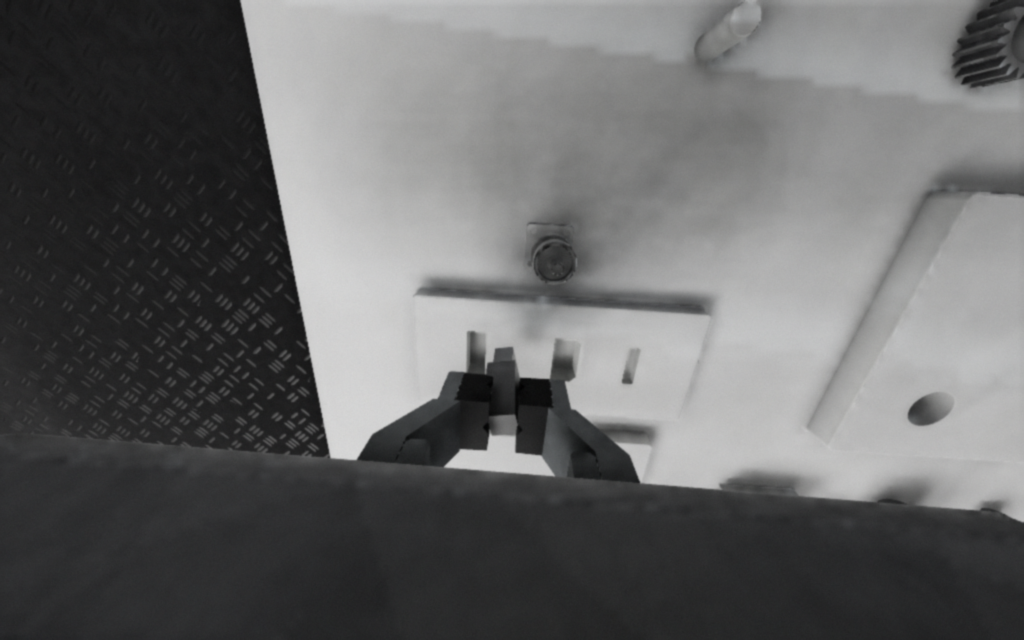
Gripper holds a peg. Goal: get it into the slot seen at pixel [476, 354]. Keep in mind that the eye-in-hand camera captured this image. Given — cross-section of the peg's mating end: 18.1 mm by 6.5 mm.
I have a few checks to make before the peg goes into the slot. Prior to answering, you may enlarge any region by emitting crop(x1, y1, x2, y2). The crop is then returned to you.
crop(420, 290, 620, 490)
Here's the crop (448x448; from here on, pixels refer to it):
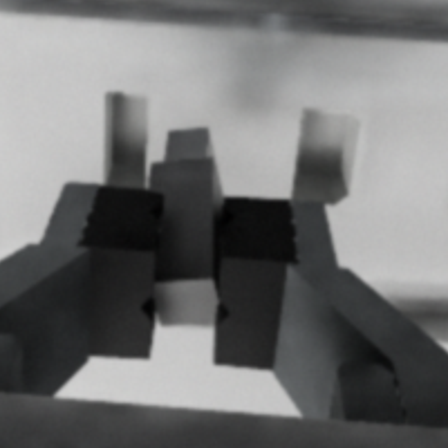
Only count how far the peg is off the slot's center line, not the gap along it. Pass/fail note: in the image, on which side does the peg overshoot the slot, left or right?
Right
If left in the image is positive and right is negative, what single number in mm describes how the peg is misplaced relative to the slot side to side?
-13.2 mm
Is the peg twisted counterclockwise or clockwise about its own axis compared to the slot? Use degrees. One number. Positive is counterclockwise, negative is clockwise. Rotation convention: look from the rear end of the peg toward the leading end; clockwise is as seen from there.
+13
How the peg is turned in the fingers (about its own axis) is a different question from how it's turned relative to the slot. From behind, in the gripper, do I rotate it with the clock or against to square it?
with
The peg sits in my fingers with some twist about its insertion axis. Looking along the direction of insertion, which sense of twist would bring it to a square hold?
Clockwise
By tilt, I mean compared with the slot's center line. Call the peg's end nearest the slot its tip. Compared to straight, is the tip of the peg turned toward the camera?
Yes
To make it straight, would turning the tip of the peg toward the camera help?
No
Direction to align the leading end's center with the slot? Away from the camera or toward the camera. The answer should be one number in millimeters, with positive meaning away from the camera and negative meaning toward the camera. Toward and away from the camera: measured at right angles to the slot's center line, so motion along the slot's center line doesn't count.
+5.6
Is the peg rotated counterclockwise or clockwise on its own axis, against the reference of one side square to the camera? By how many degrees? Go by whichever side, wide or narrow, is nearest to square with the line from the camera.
Counterclockwise, 14°
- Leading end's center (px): [198, 170]
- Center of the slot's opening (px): [125, 144]
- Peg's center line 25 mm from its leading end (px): [186, 299]
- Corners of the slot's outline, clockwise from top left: [105, 91], [148, 95], [145, 193], [103, 190]
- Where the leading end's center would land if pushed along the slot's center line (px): [200, 128]
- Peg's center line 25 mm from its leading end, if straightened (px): [191, 267]
